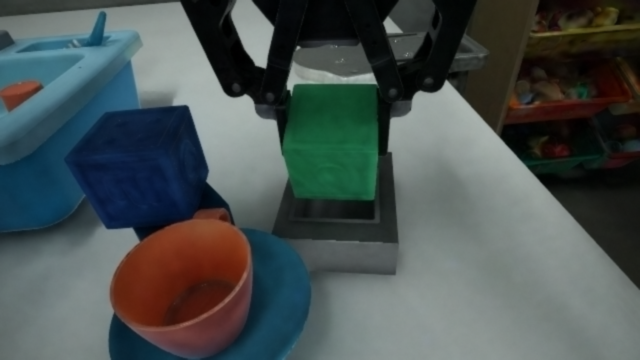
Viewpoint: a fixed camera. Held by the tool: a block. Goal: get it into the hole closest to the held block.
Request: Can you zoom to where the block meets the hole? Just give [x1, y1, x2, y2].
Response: [220, 40, 450, 270]
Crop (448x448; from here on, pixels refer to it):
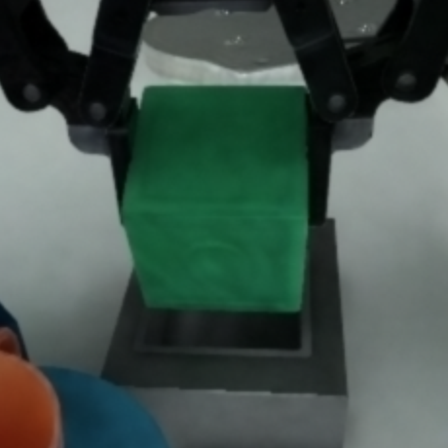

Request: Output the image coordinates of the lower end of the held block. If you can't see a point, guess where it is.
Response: (226, 248)

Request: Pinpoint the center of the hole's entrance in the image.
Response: (227, 295)

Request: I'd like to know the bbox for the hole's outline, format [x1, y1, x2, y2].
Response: [142, 250, 301, 350]

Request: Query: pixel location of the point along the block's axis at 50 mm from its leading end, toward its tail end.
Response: (219, 154)

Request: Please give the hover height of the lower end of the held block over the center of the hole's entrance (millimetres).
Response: 22 mm

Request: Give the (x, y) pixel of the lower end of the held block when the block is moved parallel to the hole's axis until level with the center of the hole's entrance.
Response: (228, 294)

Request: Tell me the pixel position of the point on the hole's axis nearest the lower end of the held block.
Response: (224, 249)

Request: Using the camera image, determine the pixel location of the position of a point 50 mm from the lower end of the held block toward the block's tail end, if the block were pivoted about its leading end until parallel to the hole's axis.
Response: (221, 122)

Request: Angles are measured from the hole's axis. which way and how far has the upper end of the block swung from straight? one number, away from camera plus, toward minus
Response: -19°

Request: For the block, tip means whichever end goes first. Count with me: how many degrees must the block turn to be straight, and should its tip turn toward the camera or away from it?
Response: 19 degrees, toward the camera.

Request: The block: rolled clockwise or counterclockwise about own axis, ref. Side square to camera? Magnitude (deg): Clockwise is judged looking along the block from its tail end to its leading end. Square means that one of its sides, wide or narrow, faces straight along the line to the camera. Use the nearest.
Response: clockwise, 7 deg
